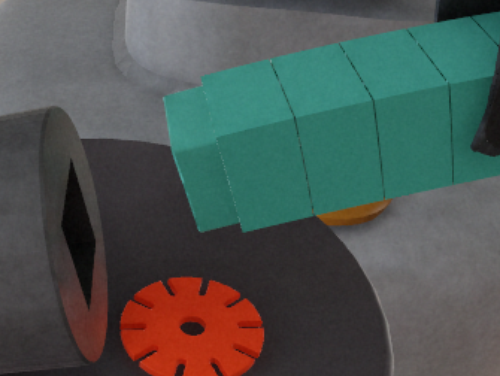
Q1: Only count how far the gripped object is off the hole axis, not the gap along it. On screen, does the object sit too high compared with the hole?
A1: Yes
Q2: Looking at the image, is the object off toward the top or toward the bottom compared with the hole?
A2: It's off toward the top of the image.
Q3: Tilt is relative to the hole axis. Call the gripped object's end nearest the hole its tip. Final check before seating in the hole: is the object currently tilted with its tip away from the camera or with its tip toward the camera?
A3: It is tilted with its tip 2° away from the camera.
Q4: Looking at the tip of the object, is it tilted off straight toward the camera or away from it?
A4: Away
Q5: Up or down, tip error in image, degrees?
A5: Down 7°
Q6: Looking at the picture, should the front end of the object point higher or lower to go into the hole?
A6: higher
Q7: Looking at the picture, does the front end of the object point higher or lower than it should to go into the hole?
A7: lower
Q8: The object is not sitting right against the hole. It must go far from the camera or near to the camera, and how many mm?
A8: Far from the camera, by 5.3 mm.
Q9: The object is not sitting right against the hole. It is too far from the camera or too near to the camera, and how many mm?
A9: Too near to the camera, by 5.3 mm.
